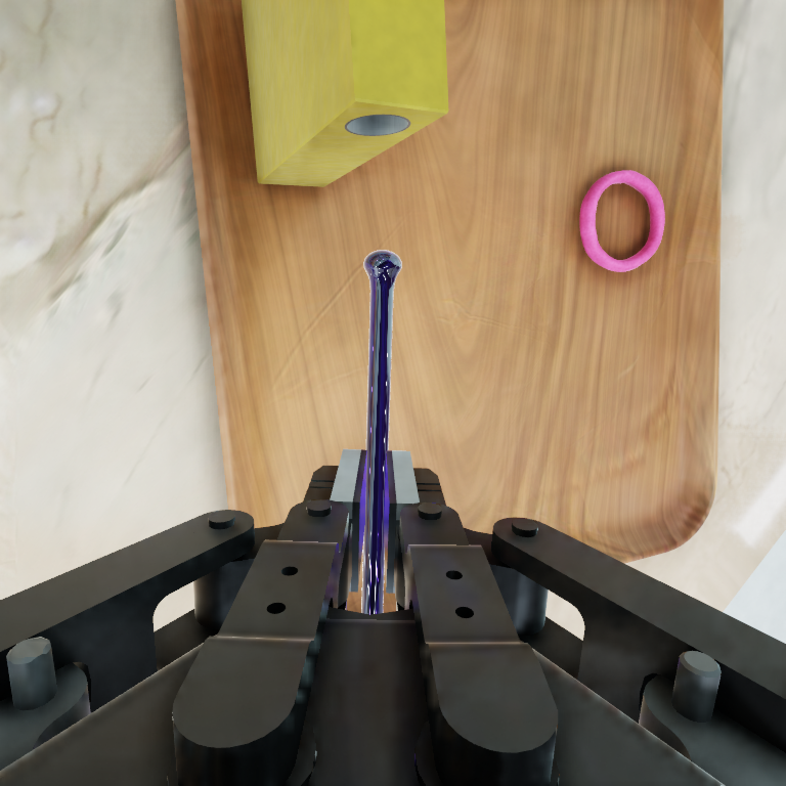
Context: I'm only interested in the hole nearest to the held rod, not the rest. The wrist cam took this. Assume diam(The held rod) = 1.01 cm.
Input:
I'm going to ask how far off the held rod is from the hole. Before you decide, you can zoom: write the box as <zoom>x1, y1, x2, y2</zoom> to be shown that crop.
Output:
<zoom>250, 10, 640, 400</zoom>
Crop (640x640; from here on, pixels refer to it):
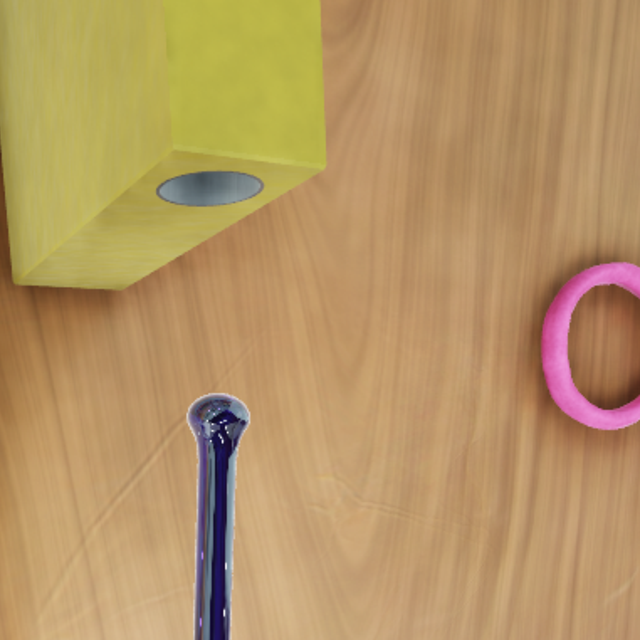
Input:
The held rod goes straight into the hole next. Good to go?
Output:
No. Tilt the held rod's rear end 5 degrees right, pivoting on its leading end. Shift the held rod 8.5 mm to the near side. Then slide it straight in.
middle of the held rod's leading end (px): (219, 393)
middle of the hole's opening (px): (210, 189)
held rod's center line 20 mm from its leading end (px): (215, 518)
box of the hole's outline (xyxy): [160, 172, 259, 205]
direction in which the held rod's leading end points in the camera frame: [0.03, -0.99, -0.14]
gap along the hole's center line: 28.3 mm
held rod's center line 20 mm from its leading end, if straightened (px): (226, 518)
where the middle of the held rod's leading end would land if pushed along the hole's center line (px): (208, 207)
